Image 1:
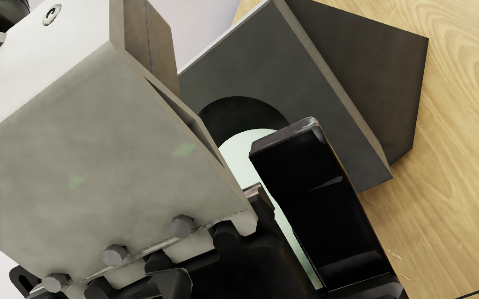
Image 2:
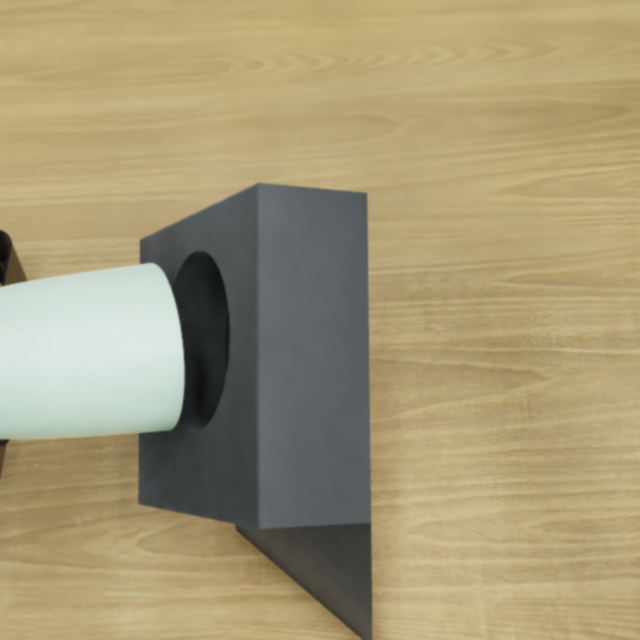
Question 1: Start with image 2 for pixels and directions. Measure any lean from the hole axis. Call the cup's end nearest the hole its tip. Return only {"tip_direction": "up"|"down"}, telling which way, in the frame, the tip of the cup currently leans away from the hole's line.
{"tip_direction": "up"}
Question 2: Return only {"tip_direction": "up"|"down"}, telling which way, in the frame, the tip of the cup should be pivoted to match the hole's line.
{"tip_direction": "down"}
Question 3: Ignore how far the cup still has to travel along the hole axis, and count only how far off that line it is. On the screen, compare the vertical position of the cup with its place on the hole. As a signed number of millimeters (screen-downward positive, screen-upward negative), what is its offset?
+3.1 mm
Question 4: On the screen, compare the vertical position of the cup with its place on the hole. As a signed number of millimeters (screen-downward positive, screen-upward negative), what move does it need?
-3.1 mm
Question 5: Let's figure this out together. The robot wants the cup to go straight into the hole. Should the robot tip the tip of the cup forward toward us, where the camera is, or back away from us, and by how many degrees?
Back away from us, 4 degrees.
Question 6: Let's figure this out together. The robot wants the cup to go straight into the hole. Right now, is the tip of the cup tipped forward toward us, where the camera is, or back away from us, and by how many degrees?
Forward toward us, 4 degrees.
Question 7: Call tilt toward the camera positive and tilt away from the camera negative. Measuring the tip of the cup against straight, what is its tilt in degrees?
+4°
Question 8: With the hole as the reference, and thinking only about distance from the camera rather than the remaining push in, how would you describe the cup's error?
Further from the camera than the target
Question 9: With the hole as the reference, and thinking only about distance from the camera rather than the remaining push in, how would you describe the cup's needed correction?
Closer to the camera
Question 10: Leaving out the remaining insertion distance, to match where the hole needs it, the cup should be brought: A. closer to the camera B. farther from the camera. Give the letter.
A
